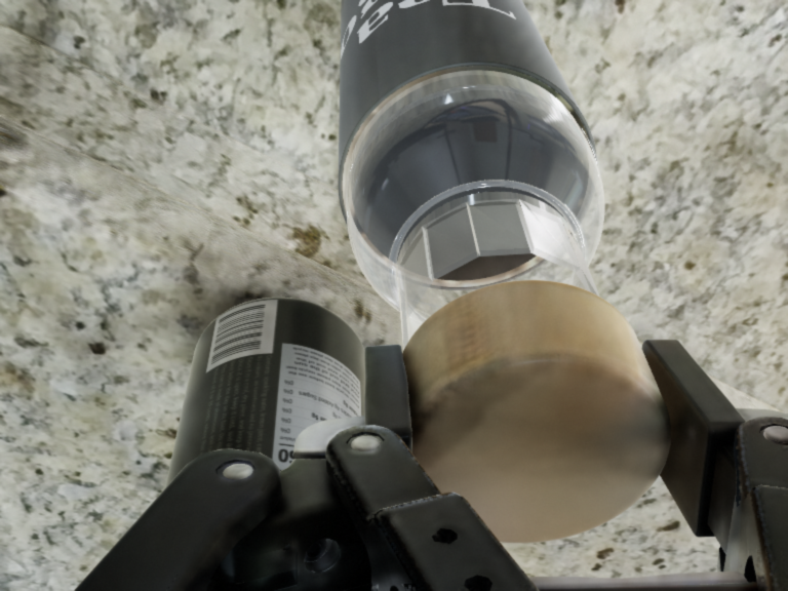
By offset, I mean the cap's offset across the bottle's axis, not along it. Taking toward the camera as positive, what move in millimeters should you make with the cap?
2.1 mm

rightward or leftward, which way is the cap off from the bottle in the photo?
rightward

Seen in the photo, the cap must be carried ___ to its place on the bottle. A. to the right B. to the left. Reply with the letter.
B
